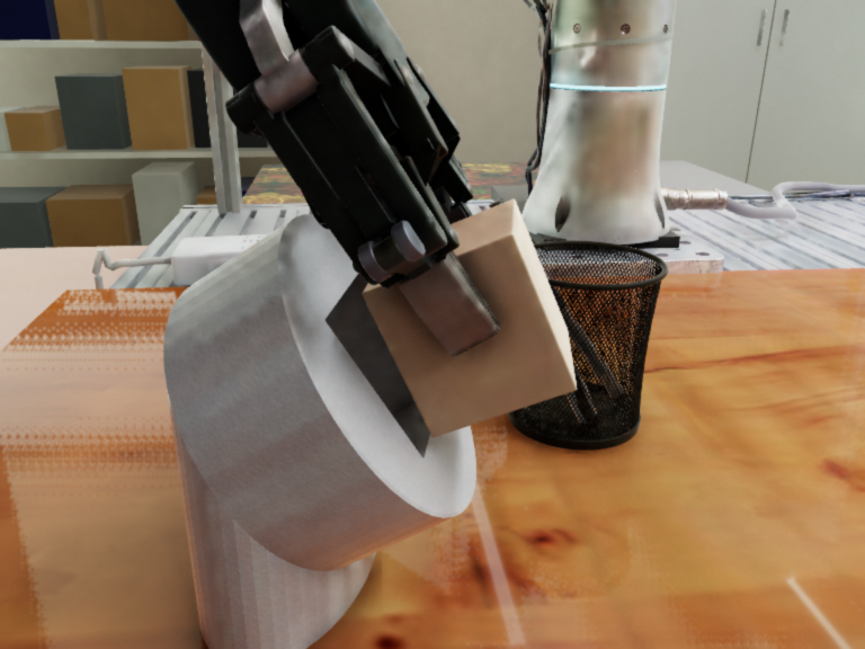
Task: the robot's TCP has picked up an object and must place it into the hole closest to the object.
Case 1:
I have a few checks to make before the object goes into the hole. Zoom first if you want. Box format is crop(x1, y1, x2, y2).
crop(260, 210, 610, 560)
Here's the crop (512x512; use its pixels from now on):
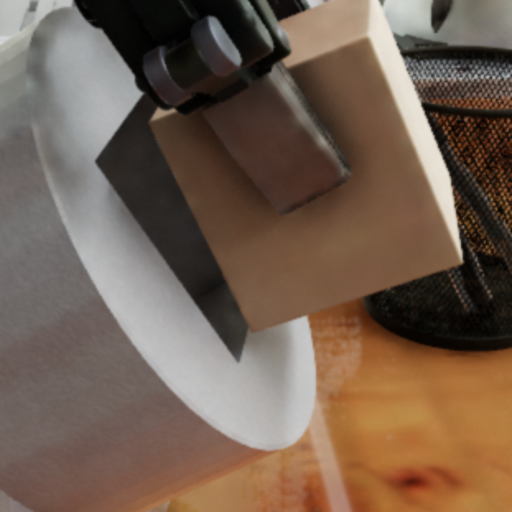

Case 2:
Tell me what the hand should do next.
Swing the object's tail end 8° toward the top of the picture and 3° toward the viewer, pivoting on its leading end. Move the object 3 mm toward the bottom of the picture and 4 mm toward the viewer. Then guide it straight in.
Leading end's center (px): (217, 188)
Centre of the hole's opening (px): (190, 217)
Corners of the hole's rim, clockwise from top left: (147, 87), (265, 261), (239, 364), (94, 161)
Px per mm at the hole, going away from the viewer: 1.3
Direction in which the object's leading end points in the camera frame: [-0.91, 0.34, 0.25]
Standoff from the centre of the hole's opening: 10 mm
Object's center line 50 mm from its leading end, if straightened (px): (372, 101)
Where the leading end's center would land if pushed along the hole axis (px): (189, 203)
